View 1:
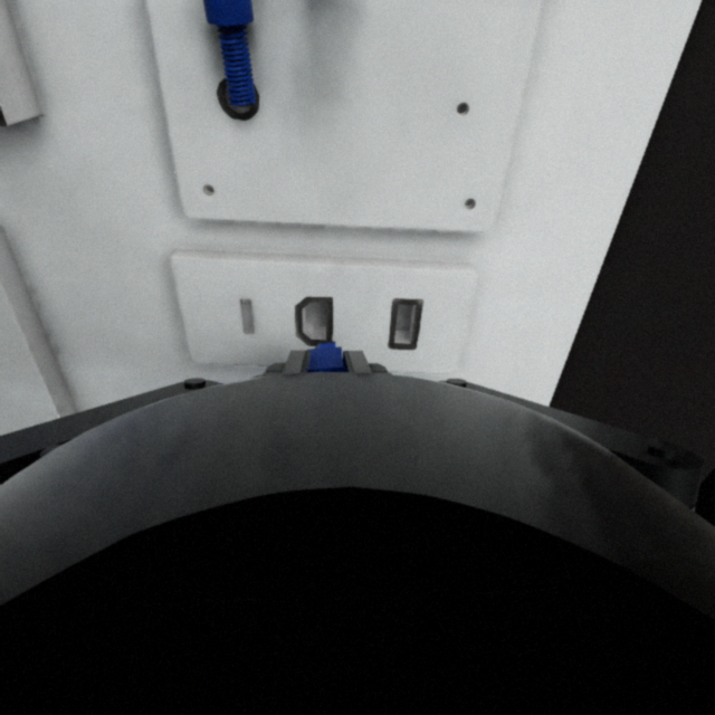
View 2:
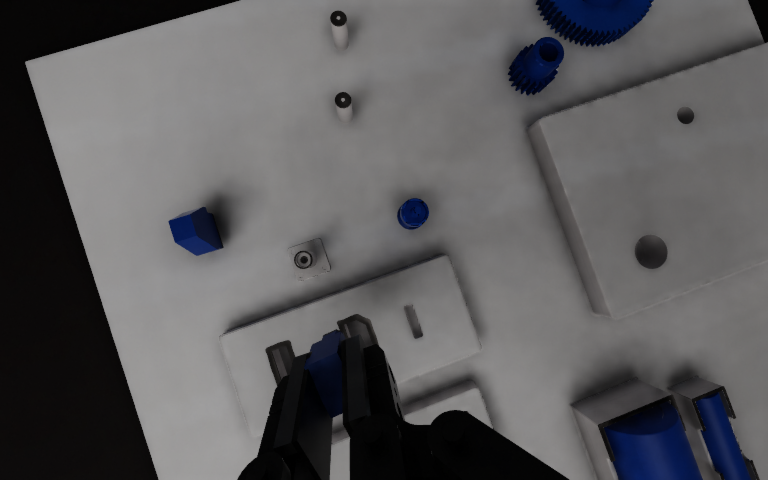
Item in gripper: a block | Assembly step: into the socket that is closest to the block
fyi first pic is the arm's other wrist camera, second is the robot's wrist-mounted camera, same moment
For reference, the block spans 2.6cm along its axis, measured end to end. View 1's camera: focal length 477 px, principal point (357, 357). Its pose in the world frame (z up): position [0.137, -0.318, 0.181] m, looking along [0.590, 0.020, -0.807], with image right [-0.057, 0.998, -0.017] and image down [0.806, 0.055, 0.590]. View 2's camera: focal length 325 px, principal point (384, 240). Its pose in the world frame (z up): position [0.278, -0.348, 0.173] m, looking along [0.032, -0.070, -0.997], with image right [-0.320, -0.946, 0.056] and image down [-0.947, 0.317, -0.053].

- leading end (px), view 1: (326, 361)
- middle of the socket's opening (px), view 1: (314, 321)
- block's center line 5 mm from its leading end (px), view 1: (326, 367)
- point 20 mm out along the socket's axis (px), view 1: (309, 350)
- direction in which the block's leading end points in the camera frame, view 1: [-0.06, -0.43, 0.90]
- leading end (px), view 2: (340, 348)
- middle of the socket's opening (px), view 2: (359, 339)
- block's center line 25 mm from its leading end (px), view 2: (334, 383)
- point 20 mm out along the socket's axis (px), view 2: (358, 352)
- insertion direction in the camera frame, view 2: [-0.06, 0.05, 1.00]
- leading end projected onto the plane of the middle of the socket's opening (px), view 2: (343, 335)
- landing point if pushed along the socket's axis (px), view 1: (330, 331)

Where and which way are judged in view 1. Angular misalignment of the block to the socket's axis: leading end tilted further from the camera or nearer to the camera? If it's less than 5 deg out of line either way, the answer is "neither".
further

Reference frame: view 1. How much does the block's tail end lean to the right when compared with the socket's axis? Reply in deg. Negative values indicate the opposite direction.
3

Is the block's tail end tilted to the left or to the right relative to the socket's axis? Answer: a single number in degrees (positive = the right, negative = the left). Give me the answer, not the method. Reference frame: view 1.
3

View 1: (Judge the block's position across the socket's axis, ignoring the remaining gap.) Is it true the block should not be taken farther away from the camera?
Yes

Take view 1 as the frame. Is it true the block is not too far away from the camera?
No

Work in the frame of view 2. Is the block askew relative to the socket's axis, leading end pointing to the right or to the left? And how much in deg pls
0 deg
